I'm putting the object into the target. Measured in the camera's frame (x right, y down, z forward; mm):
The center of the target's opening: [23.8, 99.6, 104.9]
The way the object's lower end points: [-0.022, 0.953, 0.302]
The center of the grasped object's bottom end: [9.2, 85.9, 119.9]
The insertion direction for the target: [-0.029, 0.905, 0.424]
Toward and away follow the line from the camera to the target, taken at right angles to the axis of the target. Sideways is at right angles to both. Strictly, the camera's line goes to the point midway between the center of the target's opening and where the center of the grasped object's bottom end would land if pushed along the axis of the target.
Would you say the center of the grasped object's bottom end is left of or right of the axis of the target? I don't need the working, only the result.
Left
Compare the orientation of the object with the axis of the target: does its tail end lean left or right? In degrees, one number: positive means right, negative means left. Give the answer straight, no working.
-3
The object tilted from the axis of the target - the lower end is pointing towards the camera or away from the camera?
Towards
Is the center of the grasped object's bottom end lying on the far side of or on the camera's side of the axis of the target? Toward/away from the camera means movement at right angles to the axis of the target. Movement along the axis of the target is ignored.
Far side
